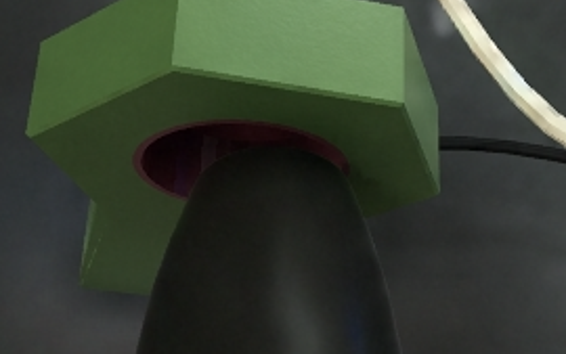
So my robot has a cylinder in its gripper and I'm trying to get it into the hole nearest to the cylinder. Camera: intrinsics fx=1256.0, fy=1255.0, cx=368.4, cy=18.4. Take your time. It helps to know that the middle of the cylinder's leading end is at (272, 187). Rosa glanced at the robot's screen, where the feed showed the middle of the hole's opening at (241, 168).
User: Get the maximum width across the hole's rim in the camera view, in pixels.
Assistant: 200

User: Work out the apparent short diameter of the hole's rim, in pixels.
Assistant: 83

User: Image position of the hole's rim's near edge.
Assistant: (243, 123)

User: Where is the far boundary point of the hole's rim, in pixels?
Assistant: (240, 206)

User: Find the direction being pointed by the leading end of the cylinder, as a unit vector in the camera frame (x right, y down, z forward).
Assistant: [-0.03, -0.74, 0.67]

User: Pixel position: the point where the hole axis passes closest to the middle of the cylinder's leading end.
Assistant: (240, 190)

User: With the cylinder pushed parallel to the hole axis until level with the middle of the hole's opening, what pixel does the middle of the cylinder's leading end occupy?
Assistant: (273, 164)

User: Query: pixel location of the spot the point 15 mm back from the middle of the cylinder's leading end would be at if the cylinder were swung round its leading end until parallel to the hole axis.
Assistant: (267, 277)

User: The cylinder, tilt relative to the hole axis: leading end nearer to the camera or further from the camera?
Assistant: Further

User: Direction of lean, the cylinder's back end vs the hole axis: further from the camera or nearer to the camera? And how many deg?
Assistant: 11.4 deg nearer

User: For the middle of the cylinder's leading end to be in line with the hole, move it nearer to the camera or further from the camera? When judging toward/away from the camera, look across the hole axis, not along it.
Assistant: Further

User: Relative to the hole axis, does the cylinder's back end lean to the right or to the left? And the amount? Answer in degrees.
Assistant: 1.5 deg right
